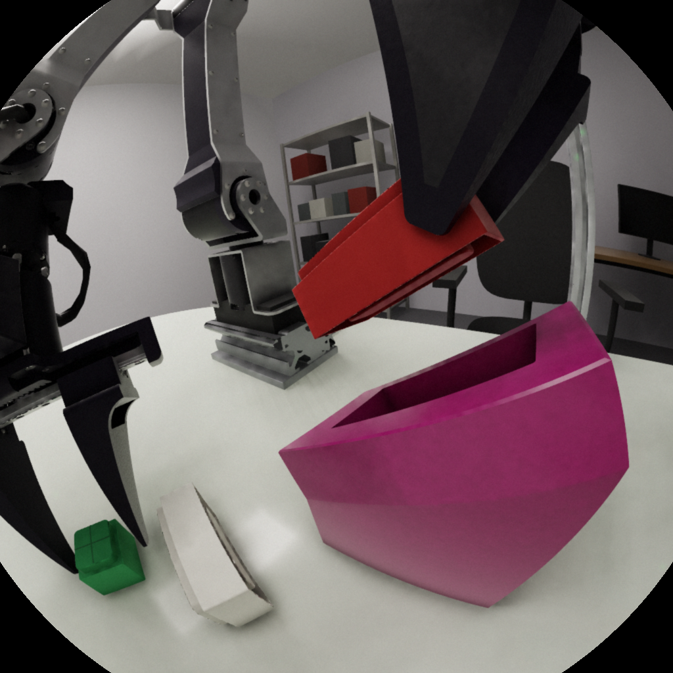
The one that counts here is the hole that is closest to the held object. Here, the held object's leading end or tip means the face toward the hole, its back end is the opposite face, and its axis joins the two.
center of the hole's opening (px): (433, 381)
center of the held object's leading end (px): (408, 289)
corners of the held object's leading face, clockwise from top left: (313, 339), (487, 231), (505, 240), (367, 320)
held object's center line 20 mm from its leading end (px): (378, 235)
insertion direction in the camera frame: [0.47, 0.88, -0.08]
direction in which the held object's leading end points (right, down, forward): [0.43, 0.90, -0.08]
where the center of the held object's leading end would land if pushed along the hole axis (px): (450, 369)
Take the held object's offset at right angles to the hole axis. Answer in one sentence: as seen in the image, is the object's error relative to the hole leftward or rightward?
Its error is rightward.
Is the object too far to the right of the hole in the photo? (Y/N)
Y
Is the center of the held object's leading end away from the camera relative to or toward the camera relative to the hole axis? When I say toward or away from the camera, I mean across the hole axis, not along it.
away
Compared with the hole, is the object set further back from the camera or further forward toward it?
Further back
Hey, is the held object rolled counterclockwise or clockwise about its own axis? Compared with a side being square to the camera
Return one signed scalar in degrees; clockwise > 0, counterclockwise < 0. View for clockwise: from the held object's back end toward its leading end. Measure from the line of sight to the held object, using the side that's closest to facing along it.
+26.8
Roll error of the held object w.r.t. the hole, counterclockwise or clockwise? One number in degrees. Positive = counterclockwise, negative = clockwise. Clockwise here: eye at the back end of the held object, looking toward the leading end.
-1.1
